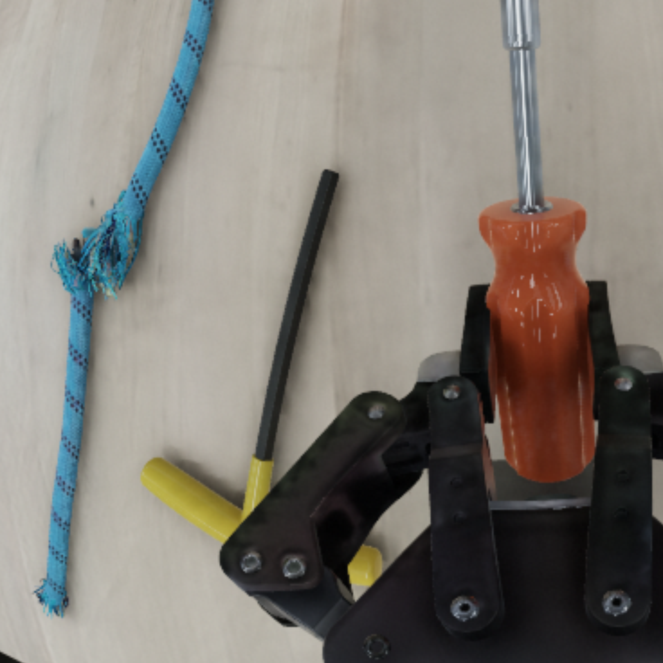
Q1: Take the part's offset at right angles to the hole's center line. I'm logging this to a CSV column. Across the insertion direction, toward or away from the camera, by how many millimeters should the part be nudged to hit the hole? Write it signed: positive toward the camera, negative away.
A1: 20.0
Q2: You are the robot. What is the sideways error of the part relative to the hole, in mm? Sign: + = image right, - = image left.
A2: +2.0 mm
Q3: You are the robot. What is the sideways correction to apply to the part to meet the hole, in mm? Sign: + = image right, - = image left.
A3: -2.0 mm
